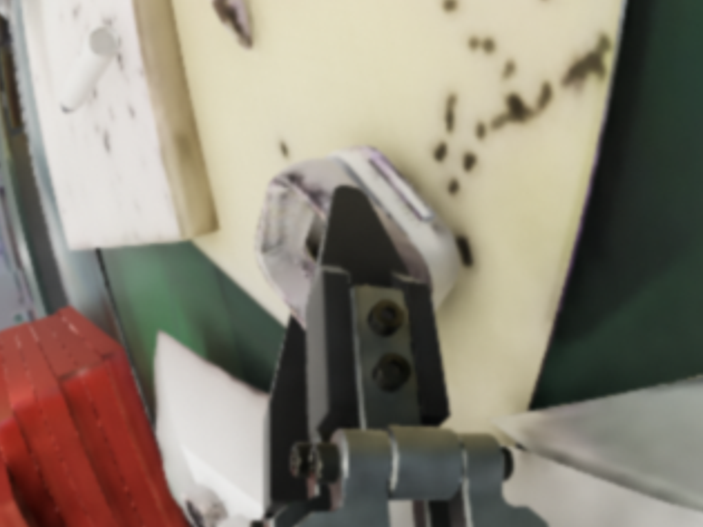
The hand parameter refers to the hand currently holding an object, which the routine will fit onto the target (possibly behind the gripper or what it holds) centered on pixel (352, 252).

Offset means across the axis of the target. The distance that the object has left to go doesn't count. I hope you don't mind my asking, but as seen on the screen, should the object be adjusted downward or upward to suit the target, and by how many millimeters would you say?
Upward, 1.7 mm
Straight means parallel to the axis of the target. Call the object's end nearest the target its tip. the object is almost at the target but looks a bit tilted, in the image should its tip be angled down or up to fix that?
its tip should be angled down.
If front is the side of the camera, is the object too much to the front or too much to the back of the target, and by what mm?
Too much to the front, 4.7 mm.
